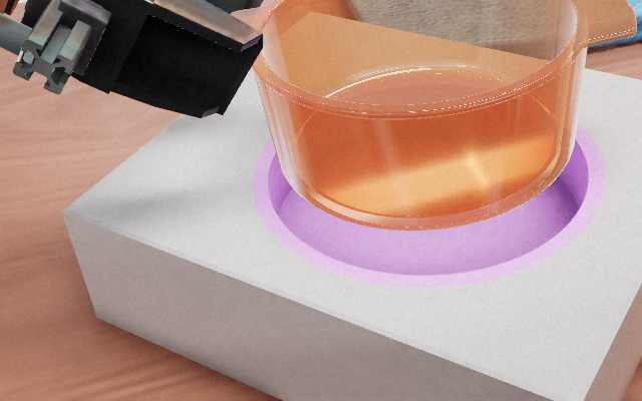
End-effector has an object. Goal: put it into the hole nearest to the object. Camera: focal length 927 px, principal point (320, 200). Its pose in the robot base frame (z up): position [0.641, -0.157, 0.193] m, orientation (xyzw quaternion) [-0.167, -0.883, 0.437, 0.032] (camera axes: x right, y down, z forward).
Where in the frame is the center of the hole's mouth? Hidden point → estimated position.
(424, 167)

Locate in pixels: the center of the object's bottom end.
(423, 142)

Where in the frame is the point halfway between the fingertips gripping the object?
(250, 44)

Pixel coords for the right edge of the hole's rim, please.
(586, 162)

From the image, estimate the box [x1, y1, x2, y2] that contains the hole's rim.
[268, 84, 588, 275]

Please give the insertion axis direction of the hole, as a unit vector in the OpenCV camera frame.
[0.09, 0.78, 0.62]

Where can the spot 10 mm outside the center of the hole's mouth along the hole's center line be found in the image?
(423, 137)

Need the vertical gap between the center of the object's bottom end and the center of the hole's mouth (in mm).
1.6

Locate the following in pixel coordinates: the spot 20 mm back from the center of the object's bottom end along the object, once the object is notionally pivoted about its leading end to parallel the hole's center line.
(421, 80)

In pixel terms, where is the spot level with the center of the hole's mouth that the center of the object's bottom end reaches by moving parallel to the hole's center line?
(423, 146)

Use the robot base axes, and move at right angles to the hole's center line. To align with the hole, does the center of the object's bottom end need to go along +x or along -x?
+x

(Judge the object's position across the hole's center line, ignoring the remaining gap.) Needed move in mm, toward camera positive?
9.8 mm

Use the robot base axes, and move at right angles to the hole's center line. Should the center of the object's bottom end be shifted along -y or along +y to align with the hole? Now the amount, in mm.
9.0 mm +y

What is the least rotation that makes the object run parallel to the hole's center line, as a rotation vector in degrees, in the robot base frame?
[-1, -2, 0]

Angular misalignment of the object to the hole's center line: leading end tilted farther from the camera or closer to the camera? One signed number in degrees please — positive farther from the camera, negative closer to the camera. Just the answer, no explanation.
-0.4

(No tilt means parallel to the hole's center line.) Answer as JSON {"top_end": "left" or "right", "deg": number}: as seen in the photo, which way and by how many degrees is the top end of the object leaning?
{"top_end": "left", "deg": 2.2}

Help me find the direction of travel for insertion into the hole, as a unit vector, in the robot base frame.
[0.00, 0.00, -1.00]

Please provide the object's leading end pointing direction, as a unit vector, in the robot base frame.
[-0.03, 0.02, -1.00]

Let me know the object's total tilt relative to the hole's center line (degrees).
2.2

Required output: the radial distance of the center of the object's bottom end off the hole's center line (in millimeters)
9.8
